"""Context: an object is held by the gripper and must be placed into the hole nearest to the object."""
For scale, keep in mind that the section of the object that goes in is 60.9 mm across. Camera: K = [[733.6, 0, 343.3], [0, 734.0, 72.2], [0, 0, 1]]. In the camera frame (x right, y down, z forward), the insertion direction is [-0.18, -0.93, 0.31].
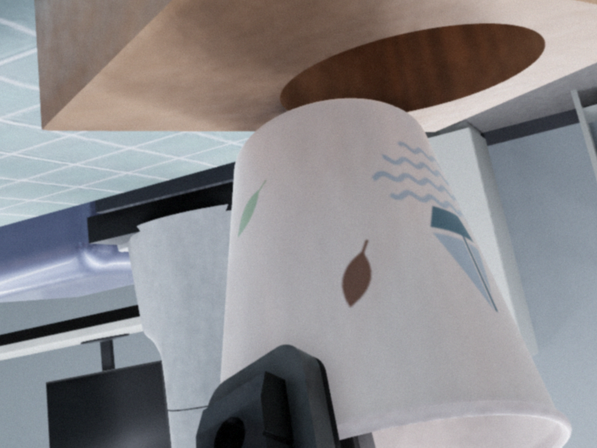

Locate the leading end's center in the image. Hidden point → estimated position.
(331, 155)
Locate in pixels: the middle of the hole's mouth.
(411, 78)
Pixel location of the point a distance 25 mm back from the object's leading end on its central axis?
(347, 239)
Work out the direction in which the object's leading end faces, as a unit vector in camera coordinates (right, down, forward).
[-0.17, -0.75, 0.65]
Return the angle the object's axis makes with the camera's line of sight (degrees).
56
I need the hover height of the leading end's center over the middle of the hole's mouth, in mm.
11.5
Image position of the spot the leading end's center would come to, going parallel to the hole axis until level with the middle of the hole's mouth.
(323, 114)
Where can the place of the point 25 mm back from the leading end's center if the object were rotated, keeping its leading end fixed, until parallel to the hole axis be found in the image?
(348, 250)
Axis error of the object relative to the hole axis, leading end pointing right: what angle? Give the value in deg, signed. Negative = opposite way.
-2
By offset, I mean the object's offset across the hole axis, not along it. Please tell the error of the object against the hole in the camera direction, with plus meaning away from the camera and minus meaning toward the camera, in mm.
+17.6 mm
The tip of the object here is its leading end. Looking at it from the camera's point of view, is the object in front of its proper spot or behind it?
behind
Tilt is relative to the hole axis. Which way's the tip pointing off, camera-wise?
Away from the camera.
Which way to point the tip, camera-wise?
Toward the camera.
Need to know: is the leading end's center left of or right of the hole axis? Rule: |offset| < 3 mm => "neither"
left
